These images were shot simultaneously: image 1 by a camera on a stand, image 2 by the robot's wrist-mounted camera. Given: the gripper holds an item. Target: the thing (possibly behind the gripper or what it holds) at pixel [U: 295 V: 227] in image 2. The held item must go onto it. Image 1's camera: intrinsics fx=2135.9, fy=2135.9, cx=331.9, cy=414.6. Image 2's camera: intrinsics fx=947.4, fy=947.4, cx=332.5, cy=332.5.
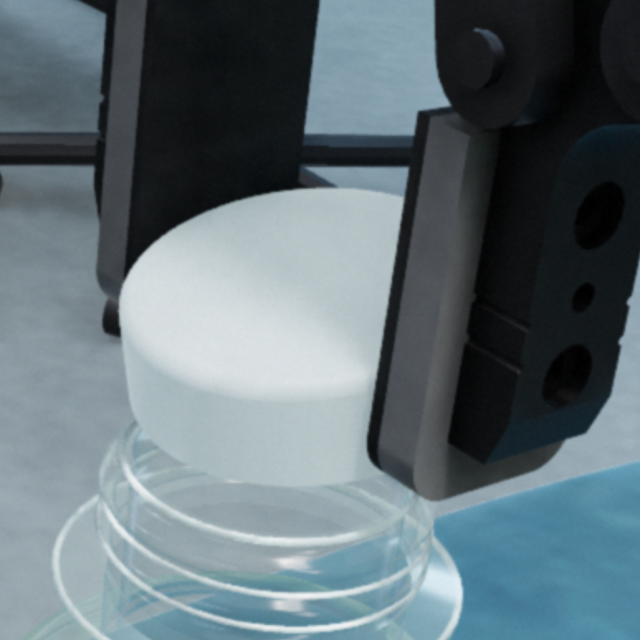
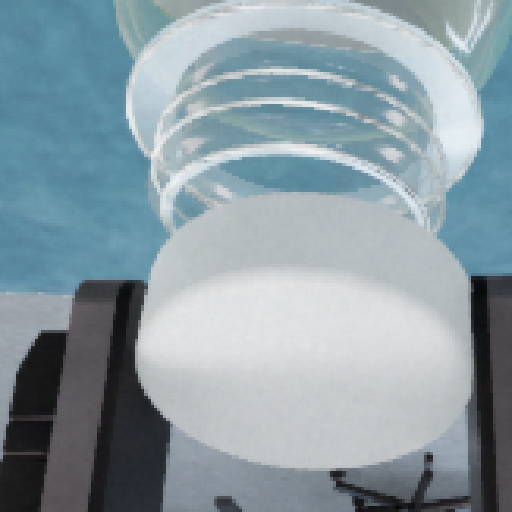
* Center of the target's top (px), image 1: [272, 458]
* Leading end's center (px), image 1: [314, 373]
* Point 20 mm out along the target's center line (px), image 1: [292, 285]
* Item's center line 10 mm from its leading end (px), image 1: [306, 292]
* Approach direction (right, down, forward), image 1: [-0.12, 0.87, 0.47]
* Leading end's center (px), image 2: [310, 309]
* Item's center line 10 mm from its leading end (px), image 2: [304, 376]
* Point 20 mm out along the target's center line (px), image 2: [281, 383]
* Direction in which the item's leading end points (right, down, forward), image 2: [0.05, -0.79, 0.62]
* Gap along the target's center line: 7.8 mm
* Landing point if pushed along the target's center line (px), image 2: [314, 253]
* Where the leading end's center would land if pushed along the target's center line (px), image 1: [306, 437]
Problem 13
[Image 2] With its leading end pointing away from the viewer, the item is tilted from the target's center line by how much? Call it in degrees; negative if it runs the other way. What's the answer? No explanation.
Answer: 13.2
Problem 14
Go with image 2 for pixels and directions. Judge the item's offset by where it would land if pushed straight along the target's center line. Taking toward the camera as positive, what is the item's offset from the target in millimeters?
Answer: -5.8 mm
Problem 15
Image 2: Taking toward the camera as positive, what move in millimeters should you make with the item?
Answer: 5.8 mm
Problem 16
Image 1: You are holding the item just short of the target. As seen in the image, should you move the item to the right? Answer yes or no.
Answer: No
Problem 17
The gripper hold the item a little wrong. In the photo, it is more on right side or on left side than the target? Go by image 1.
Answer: Right side
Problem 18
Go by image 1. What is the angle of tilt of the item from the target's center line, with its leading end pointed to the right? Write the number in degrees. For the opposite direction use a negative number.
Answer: 10.5
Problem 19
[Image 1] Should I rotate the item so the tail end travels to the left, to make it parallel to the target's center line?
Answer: No
